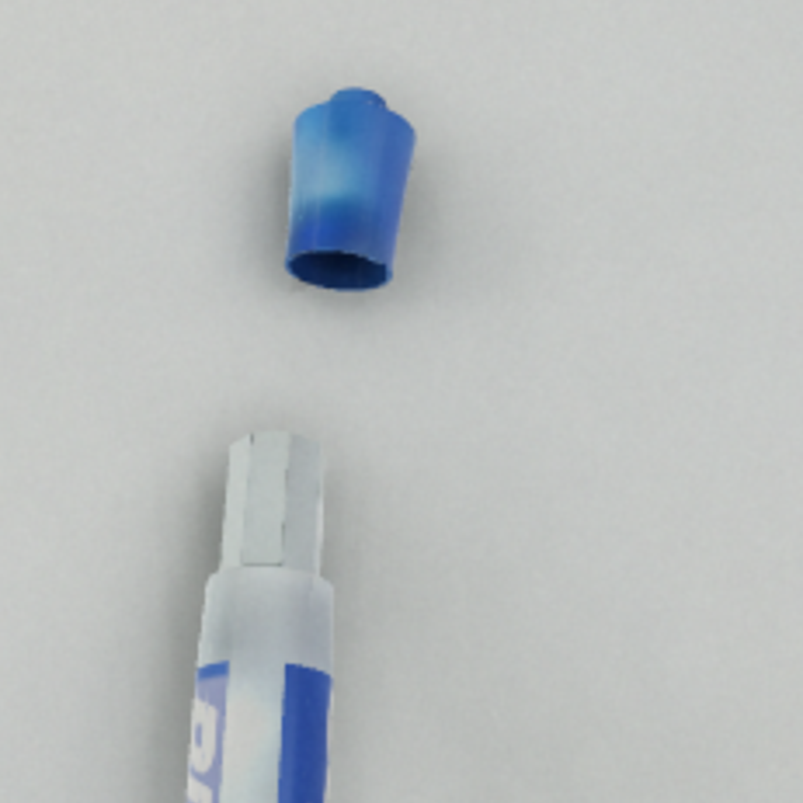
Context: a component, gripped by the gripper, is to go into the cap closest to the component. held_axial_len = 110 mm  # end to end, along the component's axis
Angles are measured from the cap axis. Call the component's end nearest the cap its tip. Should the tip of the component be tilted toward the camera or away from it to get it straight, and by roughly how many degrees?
Toward the camera, 14°
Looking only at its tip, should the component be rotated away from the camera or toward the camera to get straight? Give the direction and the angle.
Toward the camera, 14°
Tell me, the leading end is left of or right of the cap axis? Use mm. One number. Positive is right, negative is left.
-5.1
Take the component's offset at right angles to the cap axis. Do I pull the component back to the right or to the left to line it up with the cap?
right
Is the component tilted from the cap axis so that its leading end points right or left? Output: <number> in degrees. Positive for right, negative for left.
-3
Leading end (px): [278, 452]
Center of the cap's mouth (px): [338, 270]
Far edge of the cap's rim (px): [335, 288]
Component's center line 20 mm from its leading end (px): [269, 595]
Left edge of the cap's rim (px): [288, 264]
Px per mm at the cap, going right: 6.9
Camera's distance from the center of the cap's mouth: 14.7 cm
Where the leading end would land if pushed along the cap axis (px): [303, 257]
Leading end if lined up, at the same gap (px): [315, 462]
